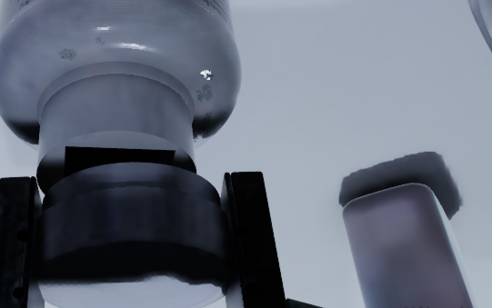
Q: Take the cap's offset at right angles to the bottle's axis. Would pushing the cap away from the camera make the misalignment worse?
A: Yes

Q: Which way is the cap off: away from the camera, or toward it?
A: away

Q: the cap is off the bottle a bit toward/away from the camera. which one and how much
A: away, 7 mm

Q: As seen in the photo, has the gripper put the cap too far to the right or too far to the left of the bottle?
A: It has put it too far to the right.

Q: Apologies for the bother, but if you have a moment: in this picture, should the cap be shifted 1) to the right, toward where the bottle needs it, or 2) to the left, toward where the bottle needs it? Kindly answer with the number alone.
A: 2

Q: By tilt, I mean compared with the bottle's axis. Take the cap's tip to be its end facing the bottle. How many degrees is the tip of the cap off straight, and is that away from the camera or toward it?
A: 3°, toward the camera

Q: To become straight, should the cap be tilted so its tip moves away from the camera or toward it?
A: It should be tilted so its tip moves away from the camera.

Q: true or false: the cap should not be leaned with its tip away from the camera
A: false
